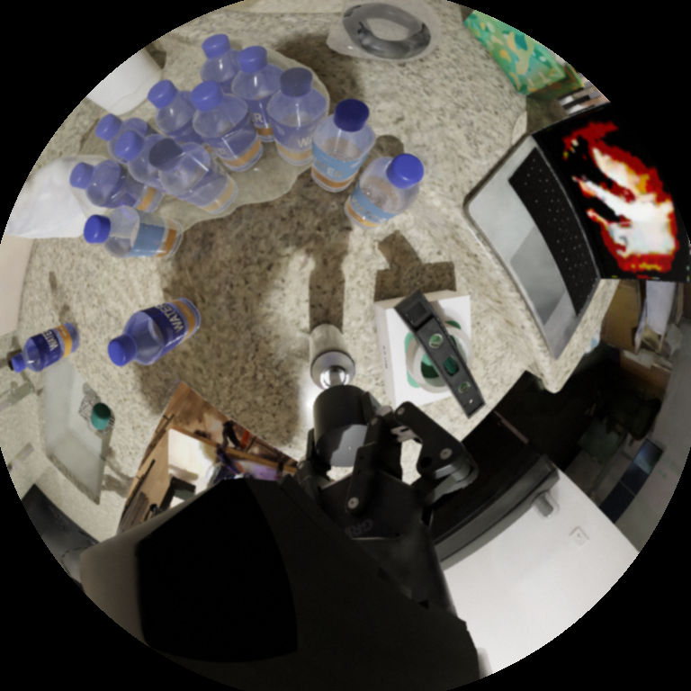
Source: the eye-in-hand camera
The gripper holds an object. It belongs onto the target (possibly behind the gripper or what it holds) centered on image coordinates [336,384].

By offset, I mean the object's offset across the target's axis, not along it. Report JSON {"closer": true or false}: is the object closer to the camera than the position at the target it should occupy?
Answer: {"closer": false}
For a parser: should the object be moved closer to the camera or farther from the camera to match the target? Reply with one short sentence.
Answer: It should be moved closer to the camera.
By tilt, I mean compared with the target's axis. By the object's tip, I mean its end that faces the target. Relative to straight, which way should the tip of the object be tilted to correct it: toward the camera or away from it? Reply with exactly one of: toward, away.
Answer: away
